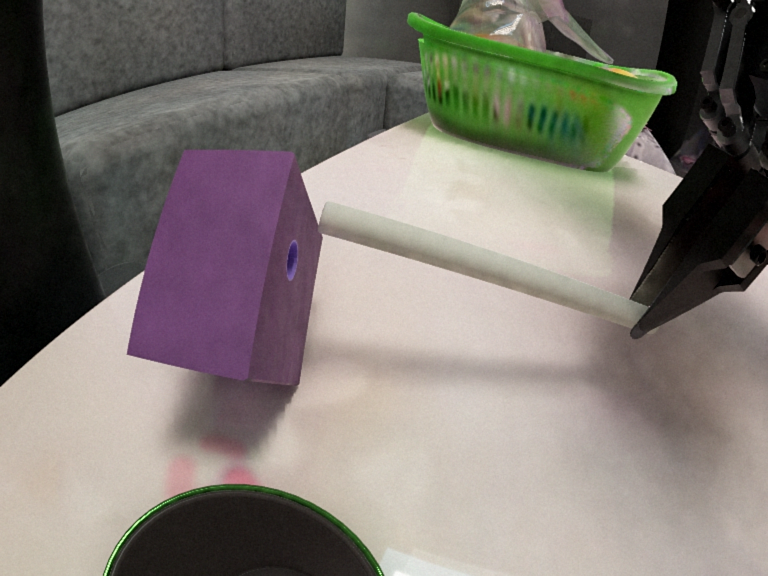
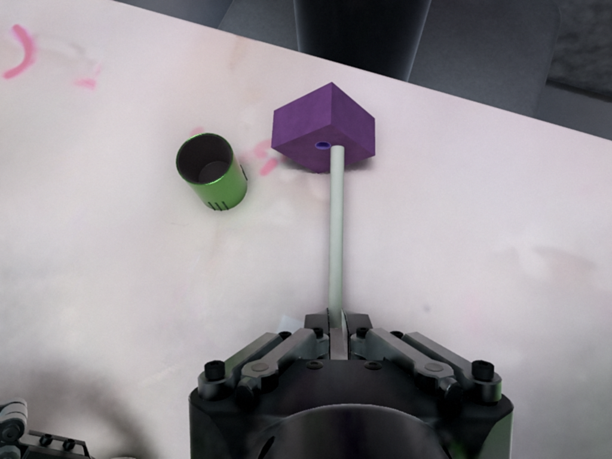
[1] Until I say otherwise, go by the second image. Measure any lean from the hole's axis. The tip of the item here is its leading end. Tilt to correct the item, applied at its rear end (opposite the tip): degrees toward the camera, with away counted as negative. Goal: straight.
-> 12°

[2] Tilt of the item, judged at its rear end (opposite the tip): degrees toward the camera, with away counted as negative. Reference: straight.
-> -12°

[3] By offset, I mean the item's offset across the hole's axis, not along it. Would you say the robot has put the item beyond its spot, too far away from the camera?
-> No

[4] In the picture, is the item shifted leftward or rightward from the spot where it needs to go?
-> It's shifted rightward.

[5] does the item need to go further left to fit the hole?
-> yes

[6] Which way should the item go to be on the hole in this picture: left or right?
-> left
